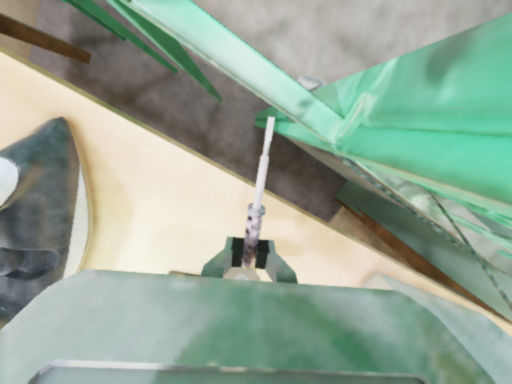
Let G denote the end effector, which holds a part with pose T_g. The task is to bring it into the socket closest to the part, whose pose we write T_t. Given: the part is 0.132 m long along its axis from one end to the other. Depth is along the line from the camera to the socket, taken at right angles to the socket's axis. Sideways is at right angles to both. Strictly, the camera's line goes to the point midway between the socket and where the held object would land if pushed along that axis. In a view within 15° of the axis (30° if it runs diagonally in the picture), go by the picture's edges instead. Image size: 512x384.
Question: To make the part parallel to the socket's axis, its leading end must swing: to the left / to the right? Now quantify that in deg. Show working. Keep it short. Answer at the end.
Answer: Leading end at (246, 264)
50 mm back along its center line: (252, 230)
If it were straight, that would be at (259, 236)
The difference has a component of 8.8 px to the left
At about 1.34 px/mm, that's 8.8 / 1.34 = 6.6 mm
Its back end leans asin(6.6 / 50) = 8° that way, so its leading end points to the right
Final answer: 8° left

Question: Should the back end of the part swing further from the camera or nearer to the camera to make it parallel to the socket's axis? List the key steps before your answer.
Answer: If it were straight, the part would be seen about 25° from end-on
It's seen about 29° from end-on
Its back end leans 29 - 25 = 4° further from the camera, so its leading end points nearer to the camera
Final answer: Nearer

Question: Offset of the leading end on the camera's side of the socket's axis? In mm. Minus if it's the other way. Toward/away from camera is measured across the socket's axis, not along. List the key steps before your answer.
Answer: Leading end at (246, 264), socket at (240, 281)
Gap along the axis ≈ 26.4 mm
Pushed straight in, it lands at (242, 275)
Its miss has a component of 6.6 px further from the camera
Scale that way ≈ 1.01 px/mm
Offset = 6.6 / 1.01 = 6.5 mm
Final answer: -6.5
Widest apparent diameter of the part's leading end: 11 px
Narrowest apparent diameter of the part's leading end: 10 px
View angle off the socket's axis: 20°
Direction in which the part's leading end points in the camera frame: [-0.12, 0.78, 0.61]
